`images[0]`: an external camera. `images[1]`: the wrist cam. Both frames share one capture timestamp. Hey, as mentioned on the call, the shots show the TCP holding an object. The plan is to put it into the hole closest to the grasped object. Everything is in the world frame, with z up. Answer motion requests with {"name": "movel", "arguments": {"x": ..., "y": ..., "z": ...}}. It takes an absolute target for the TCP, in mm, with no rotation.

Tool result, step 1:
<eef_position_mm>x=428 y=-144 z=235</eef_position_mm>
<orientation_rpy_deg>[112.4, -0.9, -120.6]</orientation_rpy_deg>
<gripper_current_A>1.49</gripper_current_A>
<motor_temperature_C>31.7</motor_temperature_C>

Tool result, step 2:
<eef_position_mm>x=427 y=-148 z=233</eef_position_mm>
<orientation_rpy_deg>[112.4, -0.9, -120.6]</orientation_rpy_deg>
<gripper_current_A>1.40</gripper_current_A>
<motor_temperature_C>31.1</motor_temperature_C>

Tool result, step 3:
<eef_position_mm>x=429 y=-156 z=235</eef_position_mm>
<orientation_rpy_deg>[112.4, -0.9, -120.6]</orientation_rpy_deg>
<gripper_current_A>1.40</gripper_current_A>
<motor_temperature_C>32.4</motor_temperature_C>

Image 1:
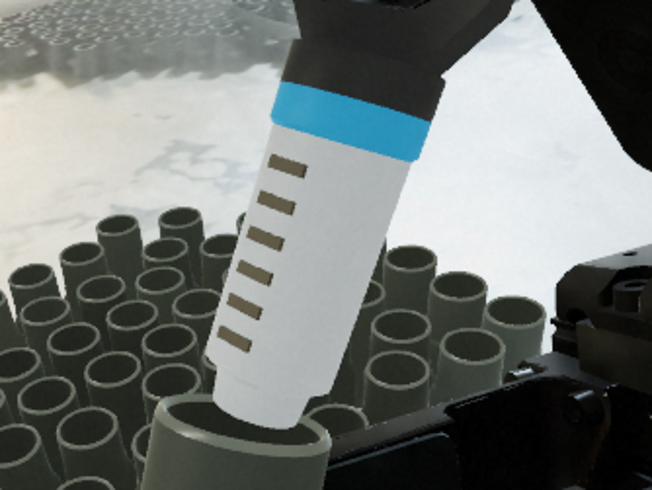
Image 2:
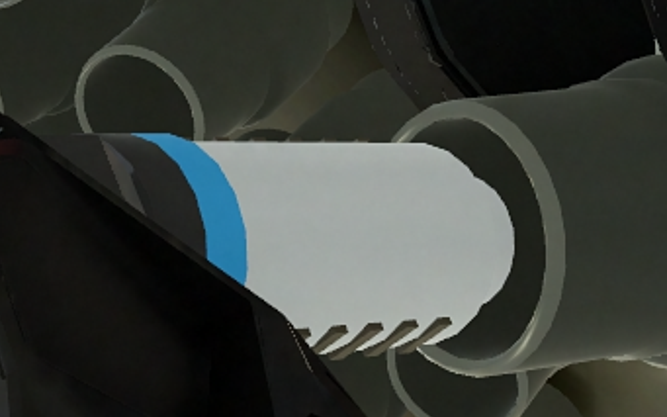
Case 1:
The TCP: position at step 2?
x=427 y=-148 z=233
